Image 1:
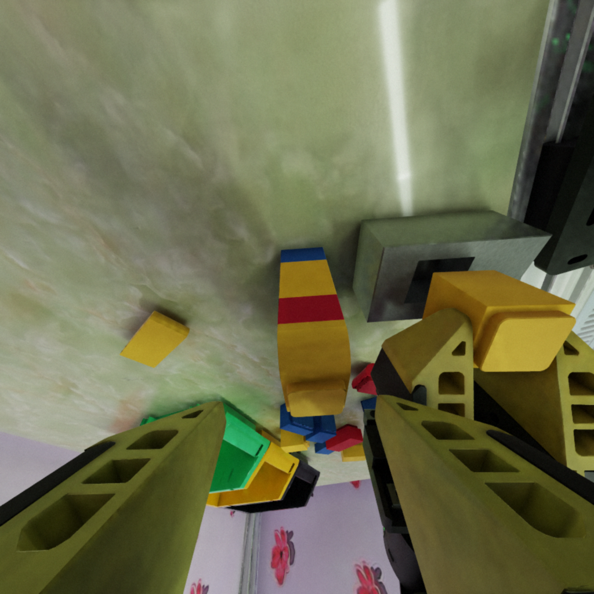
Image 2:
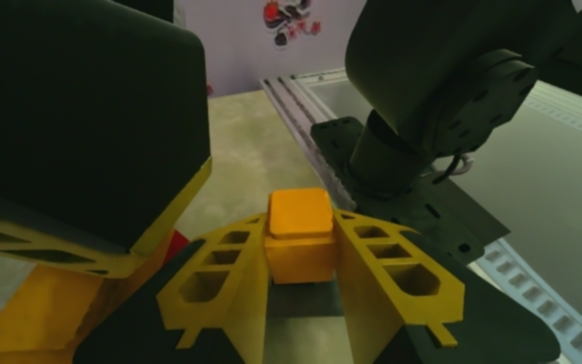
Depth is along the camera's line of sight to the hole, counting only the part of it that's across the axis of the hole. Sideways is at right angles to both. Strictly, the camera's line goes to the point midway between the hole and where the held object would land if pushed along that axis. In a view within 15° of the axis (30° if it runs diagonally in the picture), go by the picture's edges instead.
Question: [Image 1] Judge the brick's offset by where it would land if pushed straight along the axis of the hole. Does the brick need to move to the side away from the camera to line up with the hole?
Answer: No
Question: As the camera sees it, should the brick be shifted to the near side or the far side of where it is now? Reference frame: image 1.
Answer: the near side
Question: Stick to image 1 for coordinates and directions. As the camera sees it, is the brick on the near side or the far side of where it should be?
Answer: the far side
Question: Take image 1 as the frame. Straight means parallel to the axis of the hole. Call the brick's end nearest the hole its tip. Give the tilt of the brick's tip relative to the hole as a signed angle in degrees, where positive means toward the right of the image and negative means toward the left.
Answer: -7°
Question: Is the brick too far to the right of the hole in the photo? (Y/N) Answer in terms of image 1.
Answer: Y
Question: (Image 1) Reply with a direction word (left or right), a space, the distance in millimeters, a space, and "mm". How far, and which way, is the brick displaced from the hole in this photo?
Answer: right 1 mm
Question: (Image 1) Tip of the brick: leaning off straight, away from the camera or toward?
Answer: Away
